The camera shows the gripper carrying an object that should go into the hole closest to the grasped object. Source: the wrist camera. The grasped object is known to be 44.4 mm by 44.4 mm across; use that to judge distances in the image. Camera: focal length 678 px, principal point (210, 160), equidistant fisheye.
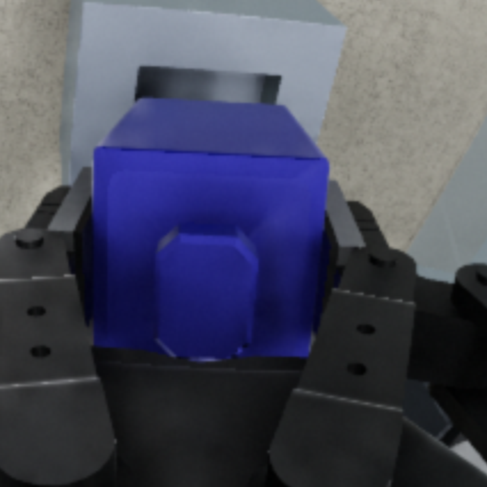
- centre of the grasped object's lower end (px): (208, 173)
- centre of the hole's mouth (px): (200, 135)
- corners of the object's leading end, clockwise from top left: (138, 96), (287, 104), (276, 246), (133, 239)
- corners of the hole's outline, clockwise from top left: (138, 64), (282, 74), (254, 196), (122, 194)
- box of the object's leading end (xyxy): [133, 96, 287, 246]
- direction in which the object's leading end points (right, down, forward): [0.01, -0.21, 0.98]
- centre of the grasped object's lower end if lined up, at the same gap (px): (221, 183)
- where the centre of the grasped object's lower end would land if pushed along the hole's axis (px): (189, 126)
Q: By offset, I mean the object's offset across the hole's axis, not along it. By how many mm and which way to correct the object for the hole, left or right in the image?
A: 2.4 mm right
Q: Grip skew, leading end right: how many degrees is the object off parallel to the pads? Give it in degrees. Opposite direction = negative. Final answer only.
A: -1
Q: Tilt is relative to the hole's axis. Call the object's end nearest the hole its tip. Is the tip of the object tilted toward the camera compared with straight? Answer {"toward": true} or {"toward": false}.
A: {"toward": false}
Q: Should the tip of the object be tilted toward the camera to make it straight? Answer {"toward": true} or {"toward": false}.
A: {"toward": true}
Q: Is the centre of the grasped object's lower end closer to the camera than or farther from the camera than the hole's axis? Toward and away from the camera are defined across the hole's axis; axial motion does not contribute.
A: closer
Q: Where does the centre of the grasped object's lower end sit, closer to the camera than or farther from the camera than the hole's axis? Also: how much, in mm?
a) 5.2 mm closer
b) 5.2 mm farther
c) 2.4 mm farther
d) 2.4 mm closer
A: a
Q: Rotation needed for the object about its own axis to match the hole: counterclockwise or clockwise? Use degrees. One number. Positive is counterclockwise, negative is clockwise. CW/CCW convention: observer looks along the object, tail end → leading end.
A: -4
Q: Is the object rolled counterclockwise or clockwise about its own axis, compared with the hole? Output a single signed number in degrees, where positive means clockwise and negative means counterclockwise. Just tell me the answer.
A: -4
